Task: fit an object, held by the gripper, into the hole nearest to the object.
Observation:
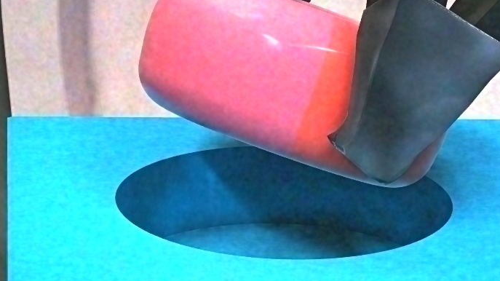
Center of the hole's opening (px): (284, 199)
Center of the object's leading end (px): (274, 145)
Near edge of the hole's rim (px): (282, 259)
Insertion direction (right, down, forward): [-0.04, 0.94, 0.33]
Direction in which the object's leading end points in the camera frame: [-0.34, 0.94, 0.06]
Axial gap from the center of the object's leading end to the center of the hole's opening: 9.7 mm
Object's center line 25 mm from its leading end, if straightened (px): (278, 15)
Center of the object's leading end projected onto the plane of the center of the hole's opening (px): (272, 195)

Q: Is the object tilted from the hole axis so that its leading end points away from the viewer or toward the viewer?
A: Toward

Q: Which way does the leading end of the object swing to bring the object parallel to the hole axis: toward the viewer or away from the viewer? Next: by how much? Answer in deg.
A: Away, 15 deg

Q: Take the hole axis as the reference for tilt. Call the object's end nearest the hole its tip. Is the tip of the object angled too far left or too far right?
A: Too far left

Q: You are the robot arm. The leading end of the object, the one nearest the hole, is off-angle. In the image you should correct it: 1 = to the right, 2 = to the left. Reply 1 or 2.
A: 1

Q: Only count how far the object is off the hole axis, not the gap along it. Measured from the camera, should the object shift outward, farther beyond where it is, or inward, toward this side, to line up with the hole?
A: Inward

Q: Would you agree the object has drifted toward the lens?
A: No
